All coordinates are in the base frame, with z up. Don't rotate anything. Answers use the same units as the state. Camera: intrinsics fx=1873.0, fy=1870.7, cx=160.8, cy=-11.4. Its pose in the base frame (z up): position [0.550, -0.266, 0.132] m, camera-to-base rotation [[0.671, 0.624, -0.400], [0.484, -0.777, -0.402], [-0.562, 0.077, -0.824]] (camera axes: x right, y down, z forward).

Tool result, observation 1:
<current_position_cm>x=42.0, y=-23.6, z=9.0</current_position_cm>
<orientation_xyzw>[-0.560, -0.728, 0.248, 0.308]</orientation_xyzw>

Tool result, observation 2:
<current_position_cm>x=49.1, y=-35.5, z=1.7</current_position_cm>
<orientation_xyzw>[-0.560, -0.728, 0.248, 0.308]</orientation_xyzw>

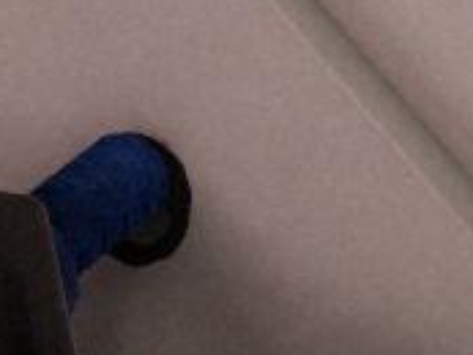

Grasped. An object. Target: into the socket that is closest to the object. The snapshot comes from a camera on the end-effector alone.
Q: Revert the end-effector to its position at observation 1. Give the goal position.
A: x=42.0, y=-23.6, z=9.0

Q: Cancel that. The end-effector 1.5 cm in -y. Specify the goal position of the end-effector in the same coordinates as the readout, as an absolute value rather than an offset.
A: x=49.1, y=-37.0, z=1.7

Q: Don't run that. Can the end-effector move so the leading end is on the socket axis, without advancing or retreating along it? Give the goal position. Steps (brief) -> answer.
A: Now at x=49.1, y=-35.5, z=1.7
Move by x=0.1, y=-0.3, z=0.0
x: 49.1 + 0.1 = 49.2
y: -35.5 - 0.3 = -35.8
z: 1.7 + 0.0 = 1.7
Answer: x=49.2, y=-35.8, z=1.7
